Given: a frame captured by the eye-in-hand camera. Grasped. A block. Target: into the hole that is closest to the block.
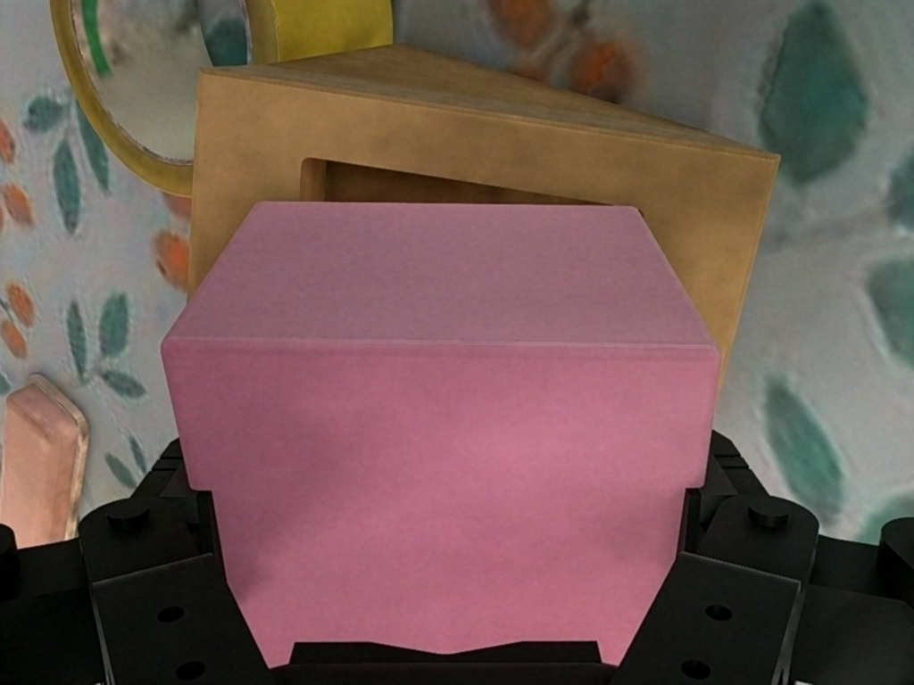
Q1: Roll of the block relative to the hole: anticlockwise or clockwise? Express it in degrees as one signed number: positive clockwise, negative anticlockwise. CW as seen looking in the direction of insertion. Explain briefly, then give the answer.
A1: Across its leading end, its midline runs from [272, 363] to [627, 365]
Matched to the hole, that would run from [272, 341] to [623, 386]
So it's rolled about 8° anticlockwise
Answer: -8
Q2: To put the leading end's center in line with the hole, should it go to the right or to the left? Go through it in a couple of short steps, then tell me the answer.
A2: Leading end at [450, 364], hole at [454, 344]
Gap along the axis ≈ 16.2 mm
Pushed straight in, it lands at [451, 339]
Its miss has a component of 3.0 px to the left
Scale that way ≈ 4.53 px/mm
Offset = 3.0 / 4.53 = 0.7 mm
Answer: right
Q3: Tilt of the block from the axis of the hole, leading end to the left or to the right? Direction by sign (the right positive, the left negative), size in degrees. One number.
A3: -1
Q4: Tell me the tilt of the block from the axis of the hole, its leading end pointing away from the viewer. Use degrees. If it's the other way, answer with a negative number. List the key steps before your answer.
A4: If it were straight, the block would be seen about 20° from end-on
It's seen about 29° from end-on
Its tail end leans 29 - 20 = 9° away from the viewer, so its leading end points toward the viewer
Answer: -9
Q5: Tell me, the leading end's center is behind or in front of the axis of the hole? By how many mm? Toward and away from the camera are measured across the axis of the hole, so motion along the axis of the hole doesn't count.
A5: in front, 1.1 mm
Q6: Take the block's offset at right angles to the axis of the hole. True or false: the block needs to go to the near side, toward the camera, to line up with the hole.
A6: False
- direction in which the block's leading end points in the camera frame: [0.00, -0.47, 0.88]
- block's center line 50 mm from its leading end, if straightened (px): [444, 477]
